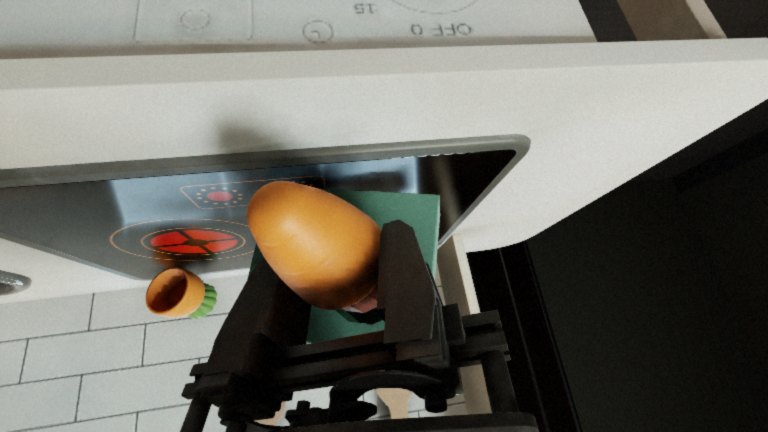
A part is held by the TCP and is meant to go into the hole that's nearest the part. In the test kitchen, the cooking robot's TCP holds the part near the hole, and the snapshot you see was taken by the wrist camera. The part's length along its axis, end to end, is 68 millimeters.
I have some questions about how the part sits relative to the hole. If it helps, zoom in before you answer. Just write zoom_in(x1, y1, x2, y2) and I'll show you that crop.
zoom_in(180, 120, 430, 370)
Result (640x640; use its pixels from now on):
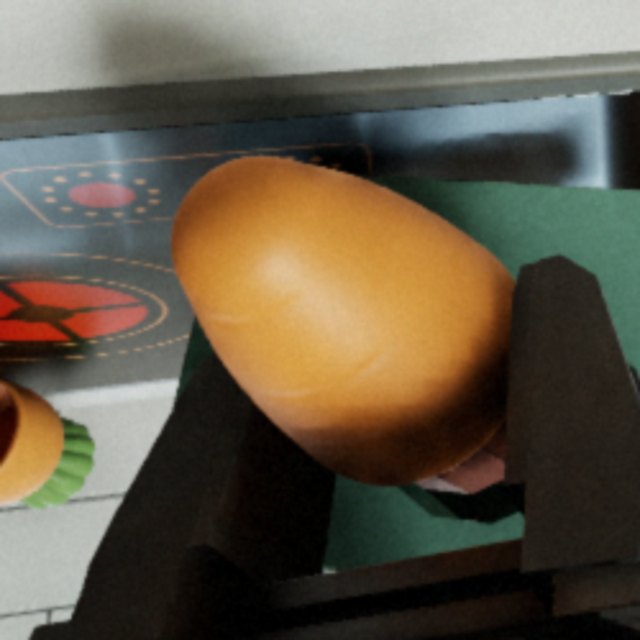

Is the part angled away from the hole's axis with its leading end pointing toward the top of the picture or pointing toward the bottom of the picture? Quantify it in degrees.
Down, 8 deg

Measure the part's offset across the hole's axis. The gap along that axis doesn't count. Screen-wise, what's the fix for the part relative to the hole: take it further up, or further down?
Take it further down on the screen.

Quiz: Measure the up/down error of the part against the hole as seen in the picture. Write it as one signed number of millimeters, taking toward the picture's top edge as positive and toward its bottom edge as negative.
+1.1 mm
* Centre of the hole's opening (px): (477, 403)
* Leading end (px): (465, 394)
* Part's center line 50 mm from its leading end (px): (307, 269)
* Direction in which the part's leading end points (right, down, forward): [0.31, 0.43, 0.85]

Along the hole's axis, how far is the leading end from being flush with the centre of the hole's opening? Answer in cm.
Unclear from nearly end-on: probably 0.00 to 0.80 cm. A side view would help.
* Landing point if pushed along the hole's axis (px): (470, 397)
